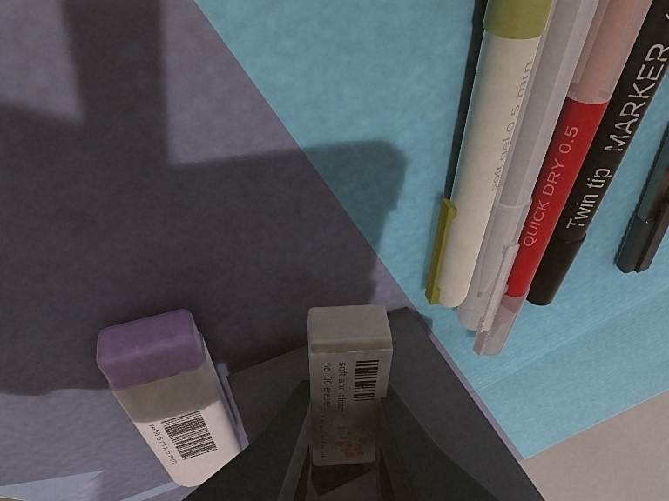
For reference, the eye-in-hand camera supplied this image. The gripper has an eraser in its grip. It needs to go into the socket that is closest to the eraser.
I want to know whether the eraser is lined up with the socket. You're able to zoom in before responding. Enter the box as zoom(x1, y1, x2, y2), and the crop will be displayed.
zoom(190, 241, 450, 501)
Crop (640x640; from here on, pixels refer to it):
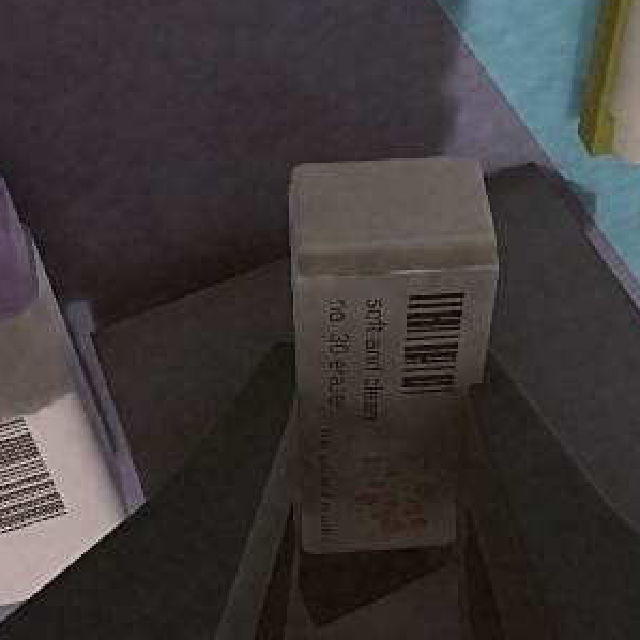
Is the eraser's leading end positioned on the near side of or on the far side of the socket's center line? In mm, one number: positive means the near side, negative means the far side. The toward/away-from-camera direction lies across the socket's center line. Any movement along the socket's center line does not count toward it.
-1.6
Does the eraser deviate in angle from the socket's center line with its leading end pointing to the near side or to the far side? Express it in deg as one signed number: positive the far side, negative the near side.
-5
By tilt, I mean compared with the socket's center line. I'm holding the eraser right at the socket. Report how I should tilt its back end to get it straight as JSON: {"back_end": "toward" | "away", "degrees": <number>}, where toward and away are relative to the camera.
{"back_end": "toward", "degrees": 5}
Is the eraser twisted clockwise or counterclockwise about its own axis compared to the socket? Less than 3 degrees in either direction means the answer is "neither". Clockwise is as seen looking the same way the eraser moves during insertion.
clockwise
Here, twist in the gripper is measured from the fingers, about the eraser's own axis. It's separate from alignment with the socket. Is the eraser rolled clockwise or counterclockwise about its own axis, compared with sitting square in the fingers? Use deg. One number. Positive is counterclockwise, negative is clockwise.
+6
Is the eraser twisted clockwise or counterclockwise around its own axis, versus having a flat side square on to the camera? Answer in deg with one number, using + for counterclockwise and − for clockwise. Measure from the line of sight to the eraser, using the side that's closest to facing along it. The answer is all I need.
+8
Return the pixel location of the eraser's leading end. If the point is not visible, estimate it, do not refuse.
(376, 509)
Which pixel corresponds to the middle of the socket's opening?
(373, 529)
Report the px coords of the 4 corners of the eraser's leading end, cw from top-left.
(301, 473), (441, 463), (453, 547), (305, 558)
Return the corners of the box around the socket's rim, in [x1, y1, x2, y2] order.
[266, 438, 482, 631]
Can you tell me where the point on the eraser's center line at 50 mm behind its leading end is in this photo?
(391, 207)
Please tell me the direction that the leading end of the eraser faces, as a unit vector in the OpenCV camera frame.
[-0.01, 0.76, 0.65]
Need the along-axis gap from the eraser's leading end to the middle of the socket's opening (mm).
1.5 mm
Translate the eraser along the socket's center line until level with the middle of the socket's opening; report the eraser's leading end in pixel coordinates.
(375, 514)
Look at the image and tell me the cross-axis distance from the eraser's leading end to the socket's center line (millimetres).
1.6 mm
